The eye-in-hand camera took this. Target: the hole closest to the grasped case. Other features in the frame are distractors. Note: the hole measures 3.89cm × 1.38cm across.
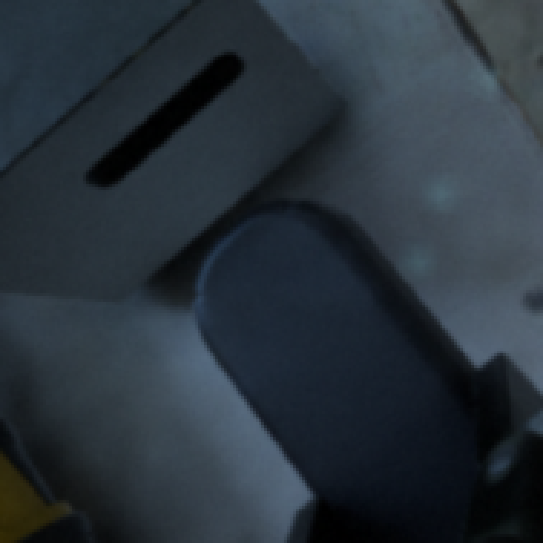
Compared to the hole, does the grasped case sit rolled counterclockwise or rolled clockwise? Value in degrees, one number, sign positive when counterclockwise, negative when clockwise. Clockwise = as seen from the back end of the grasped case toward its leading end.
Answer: 14

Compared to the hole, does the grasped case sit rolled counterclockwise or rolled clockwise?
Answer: Counterclockwise

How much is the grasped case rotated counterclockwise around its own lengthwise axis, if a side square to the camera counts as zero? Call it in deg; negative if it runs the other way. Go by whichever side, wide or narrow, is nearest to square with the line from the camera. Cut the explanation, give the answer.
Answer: 25

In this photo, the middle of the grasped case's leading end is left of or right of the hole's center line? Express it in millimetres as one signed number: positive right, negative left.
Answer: -2

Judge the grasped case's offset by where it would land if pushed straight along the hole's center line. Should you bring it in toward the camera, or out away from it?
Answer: In toward the camera

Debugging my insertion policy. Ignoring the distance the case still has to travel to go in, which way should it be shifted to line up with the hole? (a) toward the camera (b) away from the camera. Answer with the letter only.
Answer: a

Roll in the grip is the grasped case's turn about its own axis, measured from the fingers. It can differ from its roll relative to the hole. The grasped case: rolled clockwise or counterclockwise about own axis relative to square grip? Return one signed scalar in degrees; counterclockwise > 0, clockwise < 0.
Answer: 5

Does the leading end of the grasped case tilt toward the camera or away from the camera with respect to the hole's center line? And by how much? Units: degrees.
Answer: Toward, 1 degree

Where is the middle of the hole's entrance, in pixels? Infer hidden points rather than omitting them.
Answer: (166, 121)

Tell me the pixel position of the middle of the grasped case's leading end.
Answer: (235, 227)

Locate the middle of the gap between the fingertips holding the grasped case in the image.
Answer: (434, 467)

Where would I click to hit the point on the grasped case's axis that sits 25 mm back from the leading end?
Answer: (313, 328)

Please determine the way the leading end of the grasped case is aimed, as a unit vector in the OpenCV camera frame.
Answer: [-0.61, -0.74, 0.26]

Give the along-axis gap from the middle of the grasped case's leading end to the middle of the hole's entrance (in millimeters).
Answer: 25 mm

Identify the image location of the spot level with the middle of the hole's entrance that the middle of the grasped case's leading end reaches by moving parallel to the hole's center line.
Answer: (163, 134)

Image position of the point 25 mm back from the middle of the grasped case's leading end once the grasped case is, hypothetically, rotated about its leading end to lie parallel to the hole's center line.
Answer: (313, 327)

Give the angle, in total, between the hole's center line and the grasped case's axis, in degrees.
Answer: 1 degree
